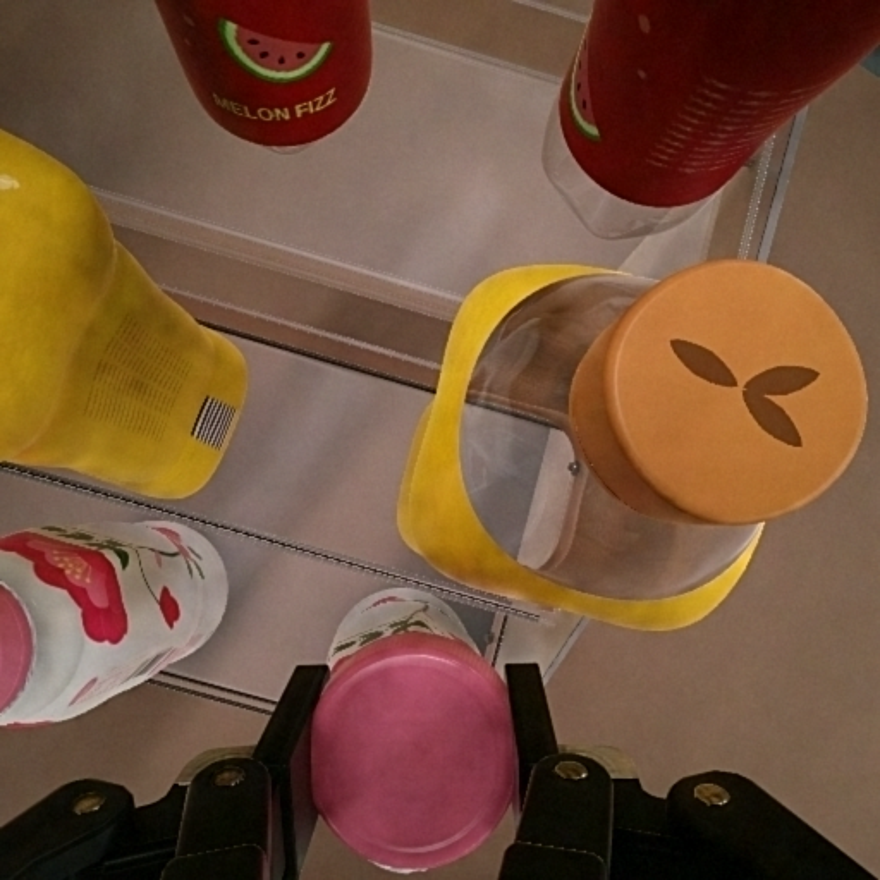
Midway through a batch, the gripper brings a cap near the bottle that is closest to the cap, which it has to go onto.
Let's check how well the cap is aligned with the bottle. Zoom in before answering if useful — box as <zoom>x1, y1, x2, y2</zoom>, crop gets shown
<zoom>140, 350, 670, 880</zoom>
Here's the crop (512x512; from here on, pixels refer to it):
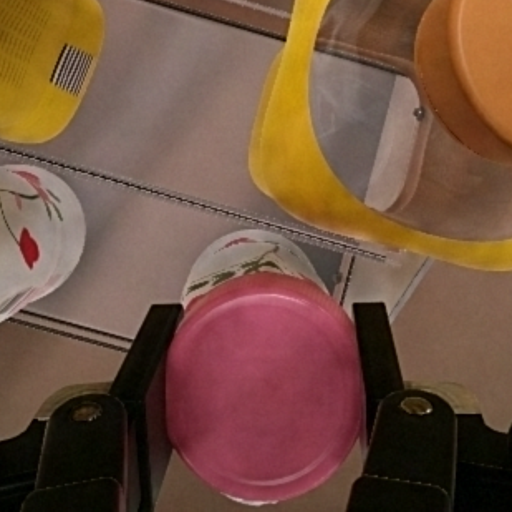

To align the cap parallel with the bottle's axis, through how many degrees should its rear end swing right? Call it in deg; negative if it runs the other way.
5.6

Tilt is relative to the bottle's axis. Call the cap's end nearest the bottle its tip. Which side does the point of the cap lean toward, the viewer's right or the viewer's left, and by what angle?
The viewer's right, 5.6°

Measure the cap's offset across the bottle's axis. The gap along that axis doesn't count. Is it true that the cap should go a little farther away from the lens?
Yes

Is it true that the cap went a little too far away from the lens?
No

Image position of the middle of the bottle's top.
(262, 430)

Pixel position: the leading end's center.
(266, 376)

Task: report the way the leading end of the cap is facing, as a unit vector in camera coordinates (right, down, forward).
[0.04, 0.12, 0.99]

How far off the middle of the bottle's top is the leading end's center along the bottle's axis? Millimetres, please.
35 mm

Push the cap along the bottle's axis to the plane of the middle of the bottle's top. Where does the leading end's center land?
(262, 337)

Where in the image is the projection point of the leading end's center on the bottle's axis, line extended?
(266, 492)

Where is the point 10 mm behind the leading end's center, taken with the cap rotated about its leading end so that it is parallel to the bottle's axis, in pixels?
(268, 391)
